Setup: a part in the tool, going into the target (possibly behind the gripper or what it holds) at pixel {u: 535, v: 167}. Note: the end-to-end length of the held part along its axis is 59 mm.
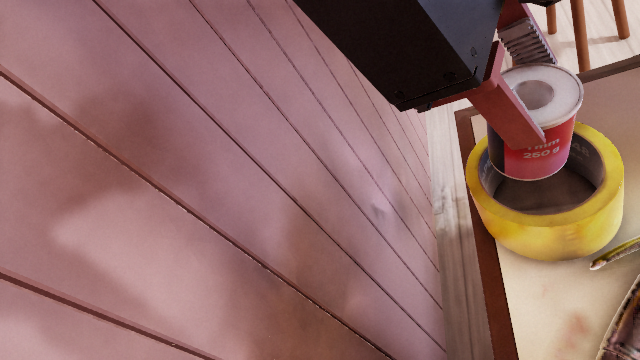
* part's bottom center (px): (527, 151)
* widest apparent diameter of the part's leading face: 80 px
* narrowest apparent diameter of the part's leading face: 56 px
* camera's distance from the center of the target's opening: 32.3 cm
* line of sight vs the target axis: 38°
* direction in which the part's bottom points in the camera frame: [0.36, 0.55, 0.75]
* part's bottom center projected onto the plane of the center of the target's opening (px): (528, 157)
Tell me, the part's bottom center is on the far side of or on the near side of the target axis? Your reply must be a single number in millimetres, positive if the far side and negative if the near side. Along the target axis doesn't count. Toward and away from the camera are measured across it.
10
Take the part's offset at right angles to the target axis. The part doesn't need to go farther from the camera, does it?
No, it doesn't.
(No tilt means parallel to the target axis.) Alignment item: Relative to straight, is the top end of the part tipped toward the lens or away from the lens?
The top end is tipped 4° toward the lens.
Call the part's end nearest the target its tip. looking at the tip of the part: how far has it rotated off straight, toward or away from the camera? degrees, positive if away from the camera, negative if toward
+4°
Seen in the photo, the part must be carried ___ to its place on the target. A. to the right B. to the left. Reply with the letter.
A
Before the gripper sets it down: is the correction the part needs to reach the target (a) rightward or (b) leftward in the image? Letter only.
a
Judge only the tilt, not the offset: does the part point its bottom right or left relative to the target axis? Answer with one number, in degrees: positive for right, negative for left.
-9
